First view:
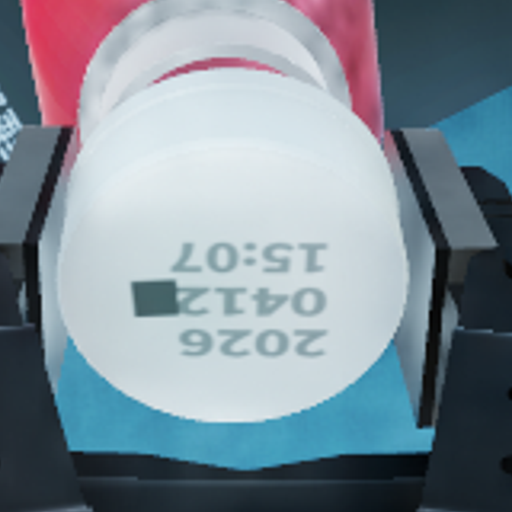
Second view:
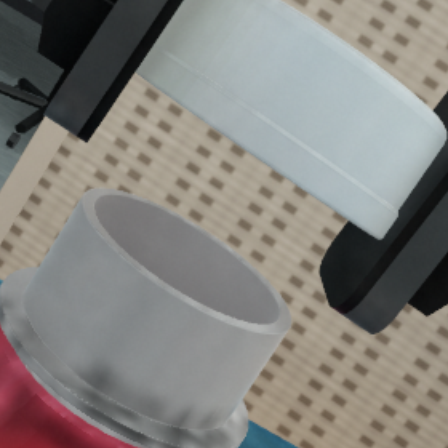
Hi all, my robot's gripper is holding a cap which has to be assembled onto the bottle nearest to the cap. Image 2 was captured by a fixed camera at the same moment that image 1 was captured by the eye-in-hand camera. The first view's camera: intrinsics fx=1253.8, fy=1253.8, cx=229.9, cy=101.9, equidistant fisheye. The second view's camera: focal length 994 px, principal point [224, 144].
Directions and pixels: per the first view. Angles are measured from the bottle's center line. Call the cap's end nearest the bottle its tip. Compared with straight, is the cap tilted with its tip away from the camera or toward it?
It's tilted with its tip toward the camera.

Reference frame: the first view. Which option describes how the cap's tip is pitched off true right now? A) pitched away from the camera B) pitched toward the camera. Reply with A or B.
B

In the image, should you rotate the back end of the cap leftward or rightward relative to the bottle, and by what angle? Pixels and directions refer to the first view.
Rightward, 4°

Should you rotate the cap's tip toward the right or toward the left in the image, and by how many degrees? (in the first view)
Toward the left, 4°
